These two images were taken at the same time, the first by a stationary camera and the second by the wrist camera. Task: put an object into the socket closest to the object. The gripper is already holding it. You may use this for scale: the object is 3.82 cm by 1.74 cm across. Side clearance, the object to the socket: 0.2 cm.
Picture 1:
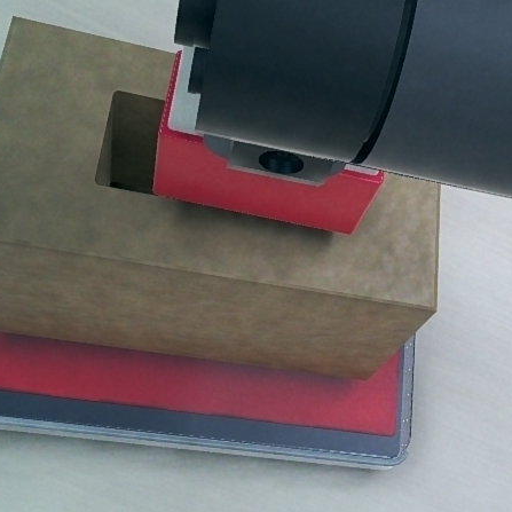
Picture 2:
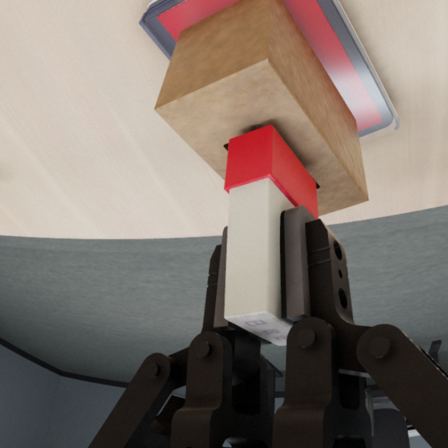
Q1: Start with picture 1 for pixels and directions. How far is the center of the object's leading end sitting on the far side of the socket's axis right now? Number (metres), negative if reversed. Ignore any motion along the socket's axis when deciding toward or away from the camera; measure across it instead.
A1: -0.0042
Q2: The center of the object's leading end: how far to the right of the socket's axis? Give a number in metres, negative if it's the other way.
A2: +0.0095
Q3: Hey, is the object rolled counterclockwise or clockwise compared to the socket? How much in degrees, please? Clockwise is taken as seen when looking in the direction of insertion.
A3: Clockwise, 2°
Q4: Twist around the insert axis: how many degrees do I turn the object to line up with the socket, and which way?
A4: 2°, counterclockwise
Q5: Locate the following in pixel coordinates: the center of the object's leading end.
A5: [261, 176]
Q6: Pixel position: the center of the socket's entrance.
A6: [215, 157]
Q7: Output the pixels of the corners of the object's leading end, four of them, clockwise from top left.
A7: [169, 115], [361, 159], [352, 236], [151, 194]
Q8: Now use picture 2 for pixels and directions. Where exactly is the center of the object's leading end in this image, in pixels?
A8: [274, 162]
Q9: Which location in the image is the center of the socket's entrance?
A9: [274, 168]
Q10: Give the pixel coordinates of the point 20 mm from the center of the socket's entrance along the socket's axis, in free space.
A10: [273, 209]
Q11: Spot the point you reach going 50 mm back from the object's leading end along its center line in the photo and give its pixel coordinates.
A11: [274, 286]
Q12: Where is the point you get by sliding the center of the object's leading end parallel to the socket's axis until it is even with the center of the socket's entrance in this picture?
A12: [275, 151]
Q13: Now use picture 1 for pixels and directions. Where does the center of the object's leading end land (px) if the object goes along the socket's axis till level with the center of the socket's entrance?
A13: [256, 190]
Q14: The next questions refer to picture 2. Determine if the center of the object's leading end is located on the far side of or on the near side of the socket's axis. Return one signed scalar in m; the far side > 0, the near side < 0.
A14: -0.0104
